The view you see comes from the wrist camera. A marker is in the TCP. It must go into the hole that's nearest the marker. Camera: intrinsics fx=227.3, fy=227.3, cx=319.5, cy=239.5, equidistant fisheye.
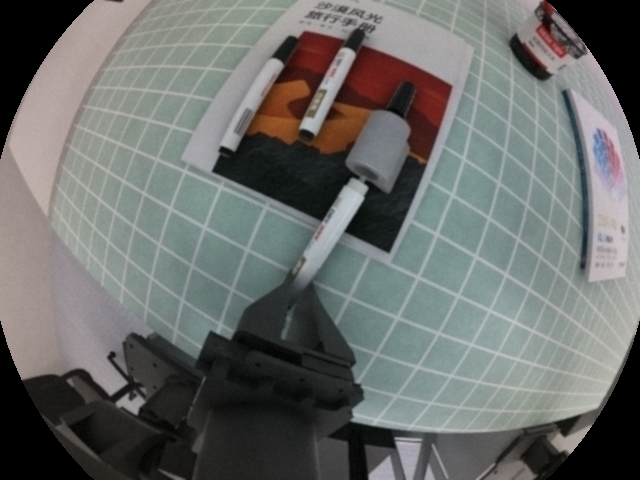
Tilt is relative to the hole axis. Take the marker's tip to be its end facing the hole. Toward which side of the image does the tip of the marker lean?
Right
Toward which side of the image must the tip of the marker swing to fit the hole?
Left
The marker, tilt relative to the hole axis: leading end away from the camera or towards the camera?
towards
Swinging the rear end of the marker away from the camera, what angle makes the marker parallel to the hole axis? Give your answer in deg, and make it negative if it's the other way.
-8
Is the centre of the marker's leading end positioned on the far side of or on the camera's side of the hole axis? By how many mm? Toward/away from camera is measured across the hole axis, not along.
Can't tell exactly from this view: probably between 5.0 mm to the camera's side and 6.0 mm to the far side. A closer look or another angle would help.
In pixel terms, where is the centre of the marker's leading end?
(364, 175)
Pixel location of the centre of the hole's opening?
(365, 172)
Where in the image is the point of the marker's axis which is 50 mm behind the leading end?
(326, 236)
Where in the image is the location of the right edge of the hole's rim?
(378, 179)
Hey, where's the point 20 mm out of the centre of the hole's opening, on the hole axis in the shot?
(353, 198)
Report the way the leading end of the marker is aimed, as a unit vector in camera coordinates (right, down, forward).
[0.51, -0.83, -0.21]
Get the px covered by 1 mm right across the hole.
1.5
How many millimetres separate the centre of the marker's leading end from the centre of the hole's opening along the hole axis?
2.0 mm
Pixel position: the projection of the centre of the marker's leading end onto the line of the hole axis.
(364, 175)
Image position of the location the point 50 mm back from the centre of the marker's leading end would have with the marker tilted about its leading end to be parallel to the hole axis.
(331, 240)
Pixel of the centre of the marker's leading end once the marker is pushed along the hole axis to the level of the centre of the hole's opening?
(365, 173)
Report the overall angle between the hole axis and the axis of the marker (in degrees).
10 deg
